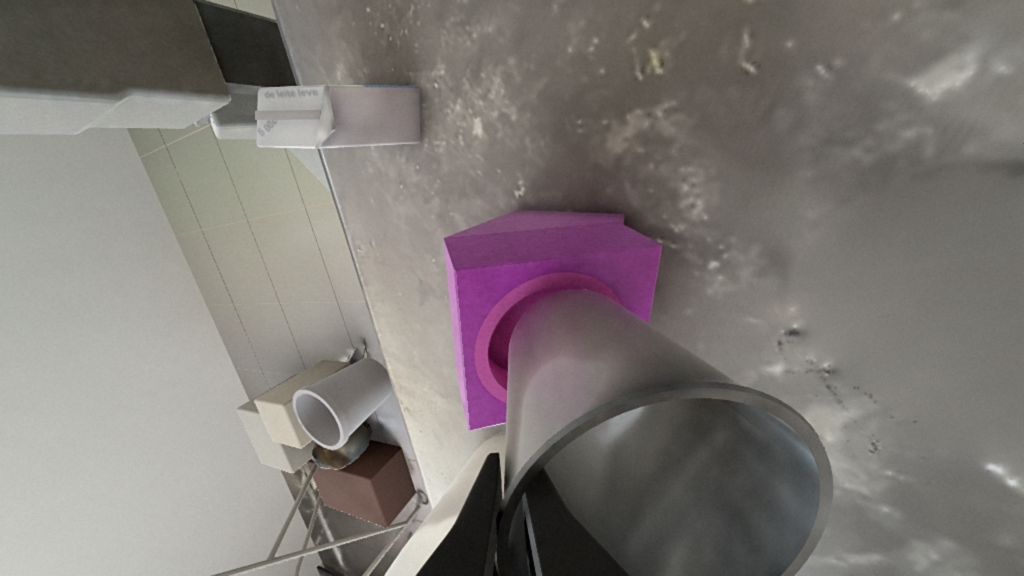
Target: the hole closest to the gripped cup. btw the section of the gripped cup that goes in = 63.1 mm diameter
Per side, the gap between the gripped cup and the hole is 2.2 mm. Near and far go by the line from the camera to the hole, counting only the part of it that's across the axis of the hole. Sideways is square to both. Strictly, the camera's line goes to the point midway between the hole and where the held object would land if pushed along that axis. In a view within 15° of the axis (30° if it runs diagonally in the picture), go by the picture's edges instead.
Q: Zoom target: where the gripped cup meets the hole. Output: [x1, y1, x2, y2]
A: [420, 66, 930, 576]
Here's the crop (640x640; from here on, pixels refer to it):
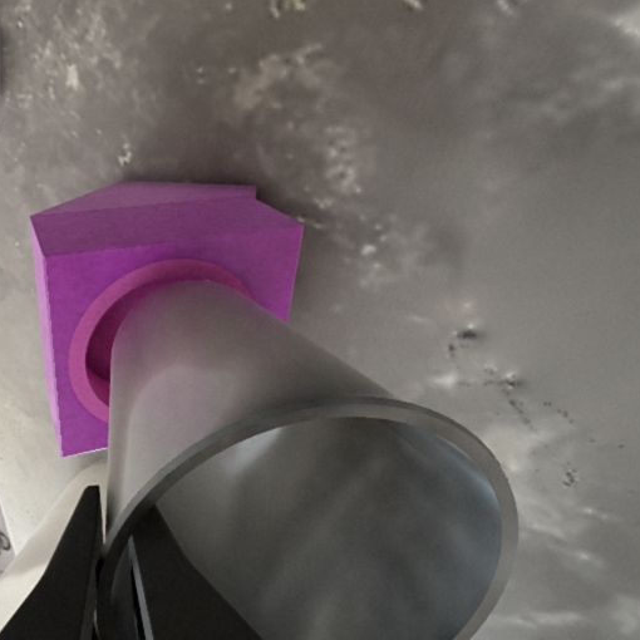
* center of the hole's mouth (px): x=167, y=351
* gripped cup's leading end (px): x=188, y=350
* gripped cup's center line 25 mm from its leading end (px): x=205, y=384
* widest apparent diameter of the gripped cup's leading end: 151 px
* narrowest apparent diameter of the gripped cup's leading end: 132 px
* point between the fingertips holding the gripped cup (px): x=113, y=501
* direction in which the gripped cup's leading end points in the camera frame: [-0.09, -0.31, 0.95]
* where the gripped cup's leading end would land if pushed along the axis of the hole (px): x=178, y=337
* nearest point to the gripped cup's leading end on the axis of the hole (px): x=176, y=365
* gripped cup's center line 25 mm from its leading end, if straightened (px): x=217, y=391
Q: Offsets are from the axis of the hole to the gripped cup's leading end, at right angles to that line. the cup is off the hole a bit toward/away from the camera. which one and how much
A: toward, 2.7 mm
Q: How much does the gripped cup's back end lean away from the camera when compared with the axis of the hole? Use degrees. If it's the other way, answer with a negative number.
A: -12
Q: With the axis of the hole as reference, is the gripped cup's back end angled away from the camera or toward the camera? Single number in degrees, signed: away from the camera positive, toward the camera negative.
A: -12
